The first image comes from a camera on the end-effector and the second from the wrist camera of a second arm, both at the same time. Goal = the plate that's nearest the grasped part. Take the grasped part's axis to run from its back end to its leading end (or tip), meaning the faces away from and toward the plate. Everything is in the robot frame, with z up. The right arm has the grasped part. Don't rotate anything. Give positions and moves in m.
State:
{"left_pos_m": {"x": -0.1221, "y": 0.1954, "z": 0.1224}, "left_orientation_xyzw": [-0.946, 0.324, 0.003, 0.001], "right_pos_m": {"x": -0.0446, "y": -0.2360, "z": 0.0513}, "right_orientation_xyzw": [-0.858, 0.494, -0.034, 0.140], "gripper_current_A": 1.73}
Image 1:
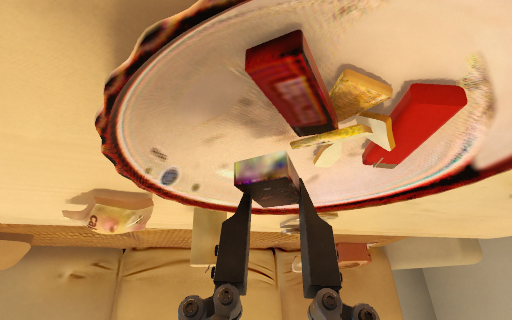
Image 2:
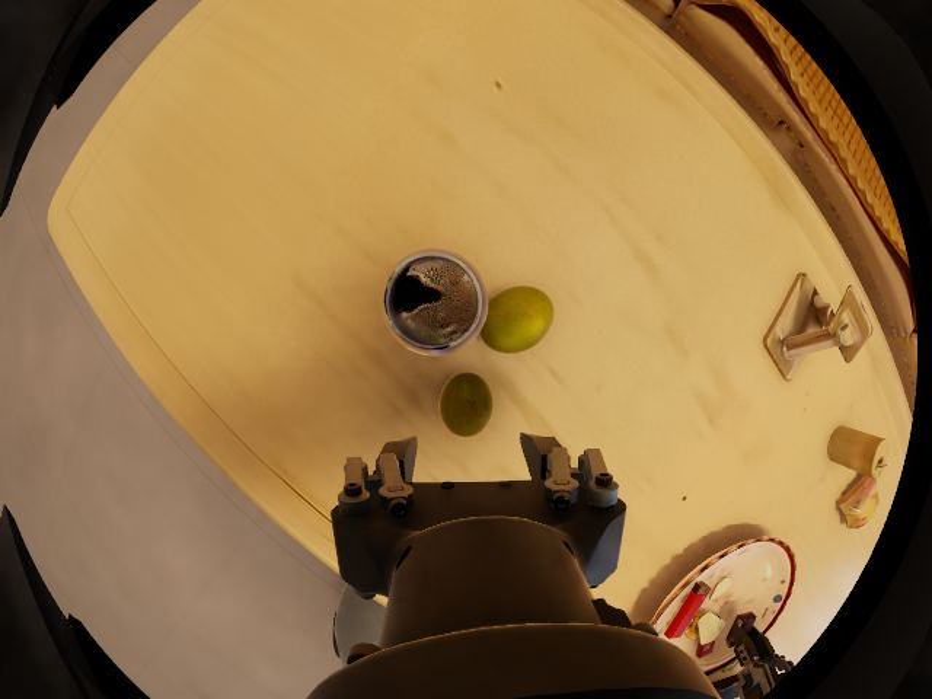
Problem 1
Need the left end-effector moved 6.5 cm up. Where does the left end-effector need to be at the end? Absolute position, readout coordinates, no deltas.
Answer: {"x": -0.1221, "y": 0.1954, "z": 0.1874}
